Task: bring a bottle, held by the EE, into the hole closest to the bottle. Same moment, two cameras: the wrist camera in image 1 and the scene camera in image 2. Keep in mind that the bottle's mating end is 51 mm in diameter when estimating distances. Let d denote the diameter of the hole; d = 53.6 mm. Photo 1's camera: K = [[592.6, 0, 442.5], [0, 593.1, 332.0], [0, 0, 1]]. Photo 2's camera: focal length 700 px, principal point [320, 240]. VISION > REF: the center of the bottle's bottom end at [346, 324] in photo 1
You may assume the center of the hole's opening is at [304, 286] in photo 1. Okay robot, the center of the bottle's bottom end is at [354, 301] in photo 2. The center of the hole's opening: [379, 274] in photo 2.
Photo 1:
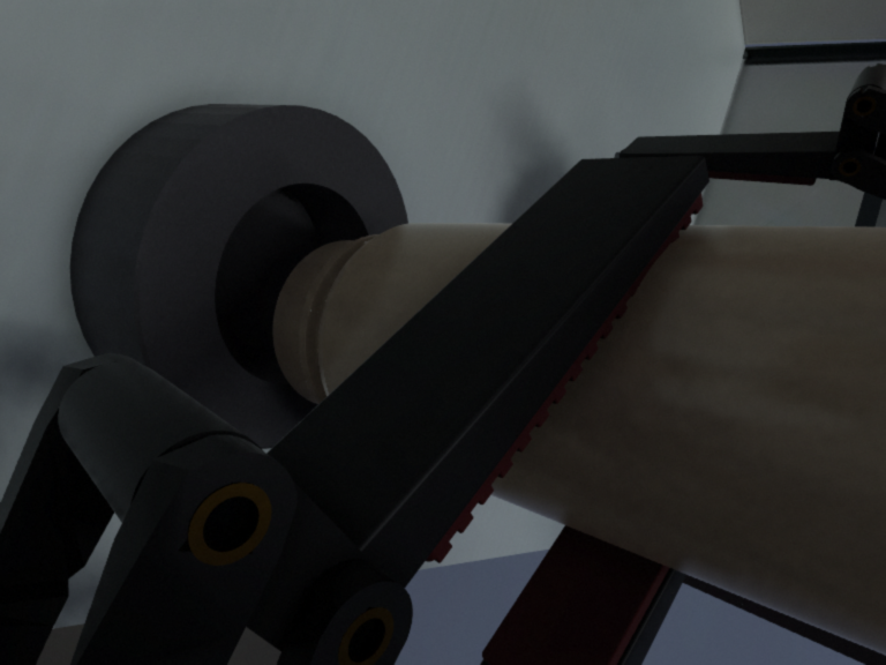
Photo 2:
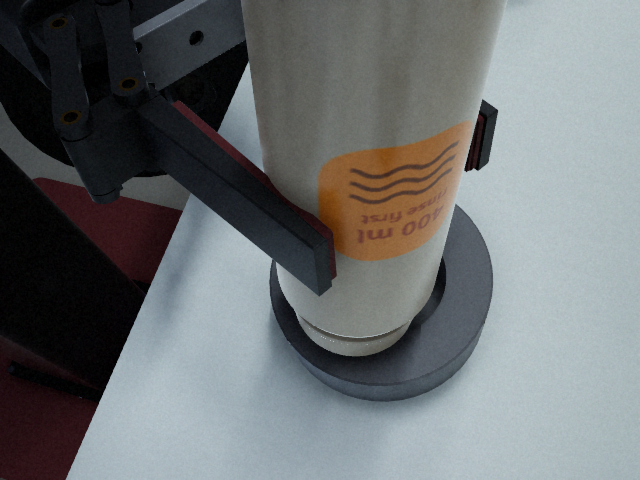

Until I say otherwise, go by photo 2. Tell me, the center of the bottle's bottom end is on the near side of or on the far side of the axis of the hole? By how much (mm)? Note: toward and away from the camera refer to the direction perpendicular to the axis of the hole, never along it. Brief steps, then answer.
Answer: Photo 2: leading end at [354, 301], hole at [379, 274]
Photo 1: leading end at [346, 324], hole at [304, 286]
Let g be the gap along the axis, d the offset away from photo 2's camera, and s the offset to the right in photo 2
s ≈ -11.4 mm
In photo 2 it looks -9.3 mm out along the axis: 0.37 g + 0.93 d + 0.05 s = -9.3
In photo 1 it looks 13.6 mm out along the axis: 0.68 g - 0.7 d - 0.23 s = 13.6
Solving: g = 4.6 mm, d = -11.2 mm
So: 11.2 mm to the near side
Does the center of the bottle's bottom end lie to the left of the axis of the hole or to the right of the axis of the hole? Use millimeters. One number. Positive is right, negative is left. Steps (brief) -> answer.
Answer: Leading end at [354, 301], hole at [379, 274]
Gap along the axis ≈ 4.6 mm
Pushed straight in, it lands at [355, 304]
Its miss has a component of 28.3 px left
Scale that way ≈ 2.49 px/mm
Offset = 28.3 / 2.49 = 11.4 mm
So: -11.4
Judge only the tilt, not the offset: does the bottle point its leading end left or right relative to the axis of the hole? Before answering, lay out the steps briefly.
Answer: Leading end at [354, 301]
50 mm back along its center line: [358, 231]
If it were straight, that would be at [343, 250]
The difference has a component of 17.6 px right
At about 3.03 px/mm, that's 17.6 / 3.03 = 5.8 mm
Its back end leans asin(5.8 / 50) = 7° that way, so its leading end points left
So: Left
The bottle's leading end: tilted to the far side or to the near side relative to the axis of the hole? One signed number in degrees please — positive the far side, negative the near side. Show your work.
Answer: If it were straight, the bottle would be seen about 20° from end-on
It's seen about 27° from end-on
Its back end leans 27 - 20 = 7° to the far side, so its leading end points to the near side
So: -7
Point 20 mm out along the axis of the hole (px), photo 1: [359, 301]
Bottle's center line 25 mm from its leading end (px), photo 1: [406, 336]
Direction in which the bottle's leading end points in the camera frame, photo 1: [-0.73, -0.13, 0.68]
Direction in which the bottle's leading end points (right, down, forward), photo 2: [0.01, 0.53, 0.84]
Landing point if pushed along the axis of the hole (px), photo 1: [334, 321]
